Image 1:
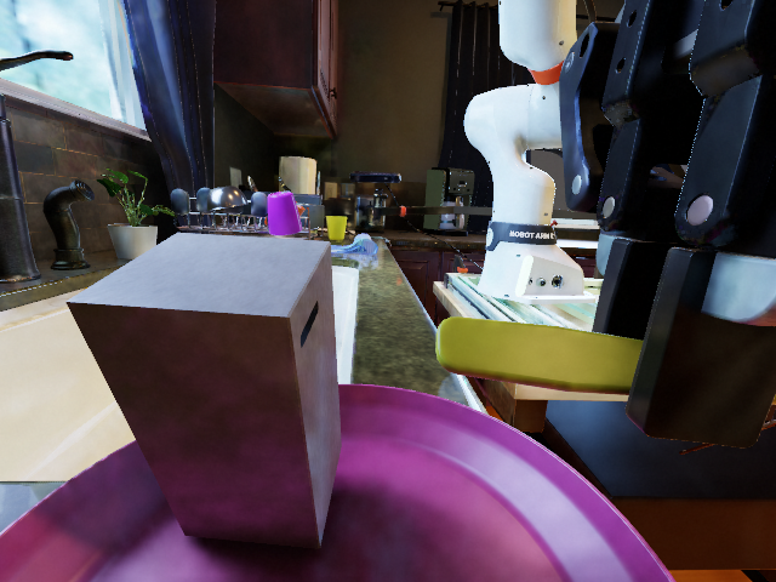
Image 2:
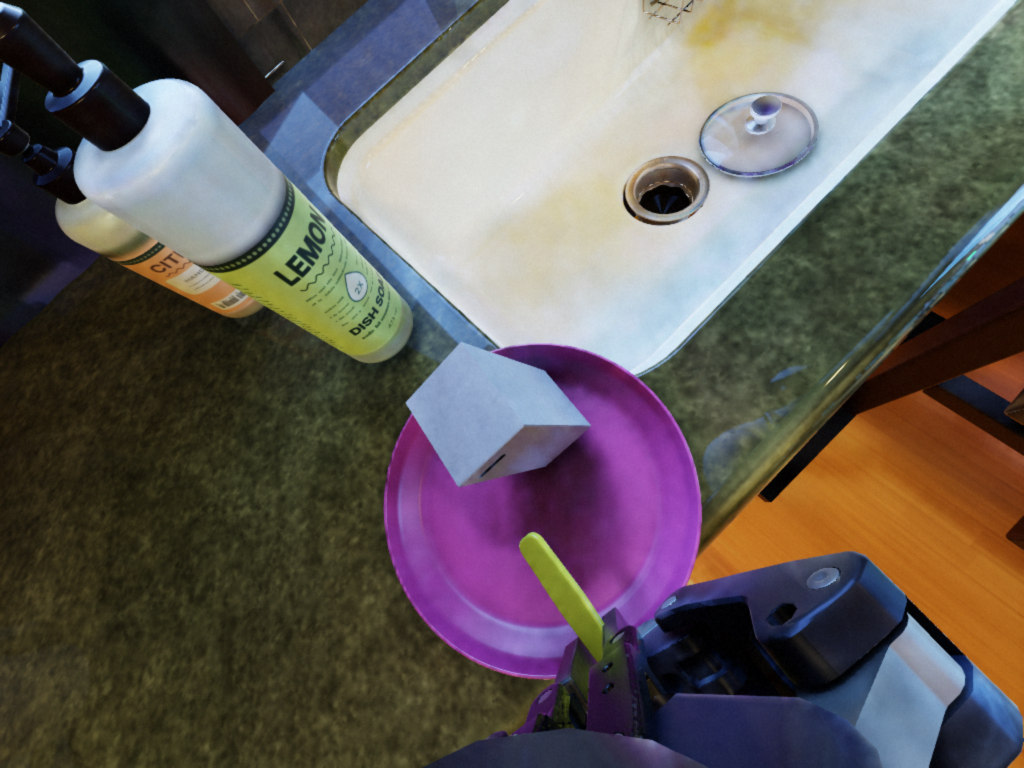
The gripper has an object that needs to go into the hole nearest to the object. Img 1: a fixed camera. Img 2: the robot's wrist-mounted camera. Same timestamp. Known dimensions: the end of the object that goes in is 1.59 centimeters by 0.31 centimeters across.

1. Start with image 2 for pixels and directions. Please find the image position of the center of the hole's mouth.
(492, 466)

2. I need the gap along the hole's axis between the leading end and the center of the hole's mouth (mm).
31.1 mm

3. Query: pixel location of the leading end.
(525, 536)

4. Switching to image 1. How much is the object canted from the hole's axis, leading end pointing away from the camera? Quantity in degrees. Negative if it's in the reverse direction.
-2

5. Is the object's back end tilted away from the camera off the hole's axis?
Yes

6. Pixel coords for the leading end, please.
(436, 341)

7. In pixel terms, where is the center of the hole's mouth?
(310, 322)

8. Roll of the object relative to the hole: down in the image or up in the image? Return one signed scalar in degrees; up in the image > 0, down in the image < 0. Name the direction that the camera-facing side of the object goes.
-23

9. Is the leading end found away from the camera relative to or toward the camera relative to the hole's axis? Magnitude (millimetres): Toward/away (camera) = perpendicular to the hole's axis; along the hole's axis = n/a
Toward, 4.5 mm

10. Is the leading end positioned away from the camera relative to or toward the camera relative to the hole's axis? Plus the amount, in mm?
Toward, 4.5 mm

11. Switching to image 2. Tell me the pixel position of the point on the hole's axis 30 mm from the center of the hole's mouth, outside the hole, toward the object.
(533, 526)

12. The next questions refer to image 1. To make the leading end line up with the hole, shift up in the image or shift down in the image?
Up

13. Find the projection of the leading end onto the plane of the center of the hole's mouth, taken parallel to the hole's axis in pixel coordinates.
(304, 332)

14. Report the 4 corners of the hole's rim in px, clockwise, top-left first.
(317, 298), (318, 310), (301, 350), (299, 337)

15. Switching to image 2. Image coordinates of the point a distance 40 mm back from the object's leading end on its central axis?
(590, 629)

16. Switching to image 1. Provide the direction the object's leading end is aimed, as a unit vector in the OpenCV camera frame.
[-0.99, -0.13, 0.02]

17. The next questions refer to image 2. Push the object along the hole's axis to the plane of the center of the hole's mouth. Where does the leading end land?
(483, 473)

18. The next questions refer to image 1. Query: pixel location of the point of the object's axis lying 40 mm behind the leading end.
(609, 364)

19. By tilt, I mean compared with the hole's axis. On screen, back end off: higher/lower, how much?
Lower, 3°

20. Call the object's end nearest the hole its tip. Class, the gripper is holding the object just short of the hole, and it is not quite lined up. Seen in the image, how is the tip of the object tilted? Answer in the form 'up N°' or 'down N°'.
up 3°
